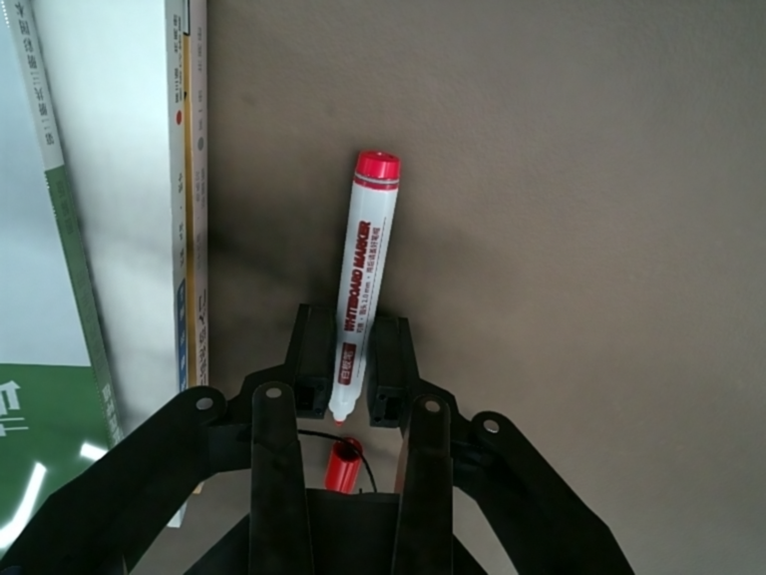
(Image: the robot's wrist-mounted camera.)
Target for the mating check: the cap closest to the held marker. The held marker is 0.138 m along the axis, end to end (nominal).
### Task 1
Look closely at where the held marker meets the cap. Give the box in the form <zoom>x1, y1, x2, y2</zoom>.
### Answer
<zoom>280, 380, 380, 480</zoom>
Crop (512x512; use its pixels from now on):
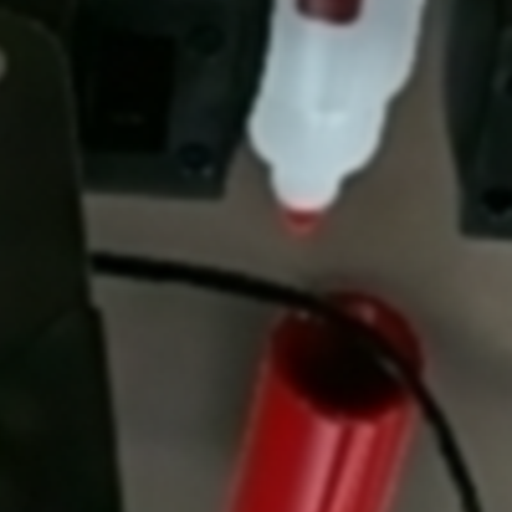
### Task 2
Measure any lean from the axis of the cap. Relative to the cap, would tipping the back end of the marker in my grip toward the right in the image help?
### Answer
Yes
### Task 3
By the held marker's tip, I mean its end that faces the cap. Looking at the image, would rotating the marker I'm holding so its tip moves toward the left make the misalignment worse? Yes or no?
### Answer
No
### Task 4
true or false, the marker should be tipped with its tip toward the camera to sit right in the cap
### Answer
true
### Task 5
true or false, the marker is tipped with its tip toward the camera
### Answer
false
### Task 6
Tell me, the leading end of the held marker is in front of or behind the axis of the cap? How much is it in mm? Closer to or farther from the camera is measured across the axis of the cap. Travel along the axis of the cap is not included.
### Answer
behind, 1.2 mm
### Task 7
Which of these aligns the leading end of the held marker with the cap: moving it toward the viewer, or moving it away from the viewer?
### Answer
toward
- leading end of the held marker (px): (299, 225)
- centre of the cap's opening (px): (348, 353)
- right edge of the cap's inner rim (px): (412, 369)
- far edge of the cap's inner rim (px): (360, 301)
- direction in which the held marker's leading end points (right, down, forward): [-0.16, 0.86, 0.49]
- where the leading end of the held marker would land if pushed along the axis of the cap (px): (275, 325)
